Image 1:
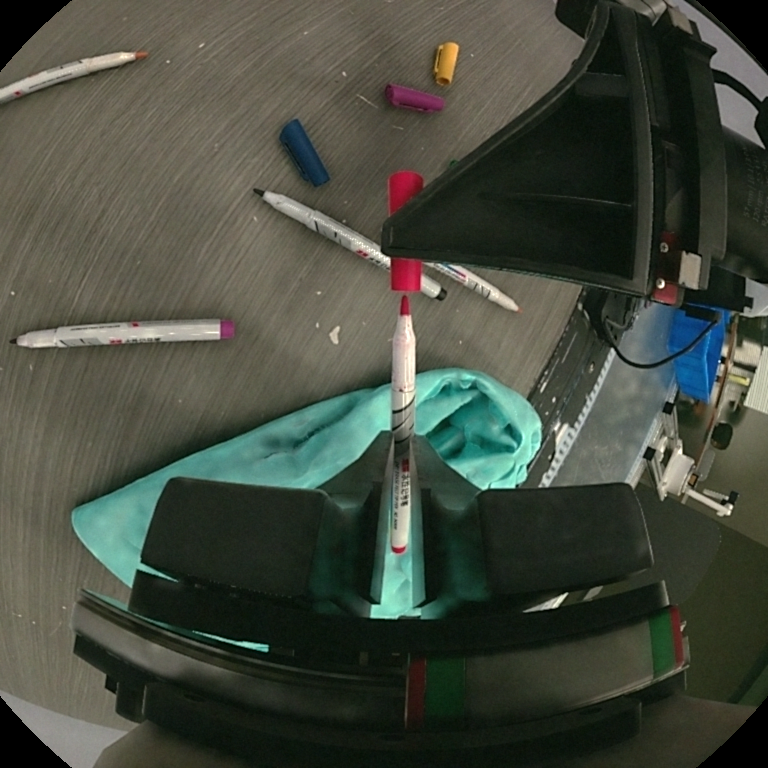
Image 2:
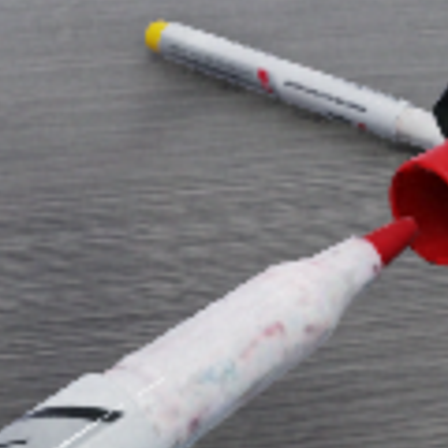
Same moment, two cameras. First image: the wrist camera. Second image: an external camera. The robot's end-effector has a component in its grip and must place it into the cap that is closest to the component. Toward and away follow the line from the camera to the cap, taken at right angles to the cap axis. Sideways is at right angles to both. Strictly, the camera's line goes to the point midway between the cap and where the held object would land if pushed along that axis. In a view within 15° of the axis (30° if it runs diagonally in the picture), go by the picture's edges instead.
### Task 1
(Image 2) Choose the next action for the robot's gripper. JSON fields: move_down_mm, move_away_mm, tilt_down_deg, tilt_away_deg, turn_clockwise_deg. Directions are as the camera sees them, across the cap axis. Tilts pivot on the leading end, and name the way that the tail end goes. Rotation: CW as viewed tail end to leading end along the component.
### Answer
{"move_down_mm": -0.1, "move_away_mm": -0.3, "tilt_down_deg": -5, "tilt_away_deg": -1, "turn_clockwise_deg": 0}
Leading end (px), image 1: (404, 295)
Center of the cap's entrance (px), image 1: (405, 290)
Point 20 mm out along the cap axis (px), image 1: (405, 345)
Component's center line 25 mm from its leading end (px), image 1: (403, 360)
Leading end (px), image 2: (415, 223)
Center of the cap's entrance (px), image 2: (428, 215)
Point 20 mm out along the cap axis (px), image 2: (270, 299)
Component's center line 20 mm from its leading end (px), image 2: (263, 328)
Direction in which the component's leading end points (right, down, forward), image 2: [0.59, -0.42, 0.69]
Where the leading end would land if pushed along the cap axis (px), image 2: (427, 217)
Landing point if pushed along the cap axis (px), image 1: (404, 290)

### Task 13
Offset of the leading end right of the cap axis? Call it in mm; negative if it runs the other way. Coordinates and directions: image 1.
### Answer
0
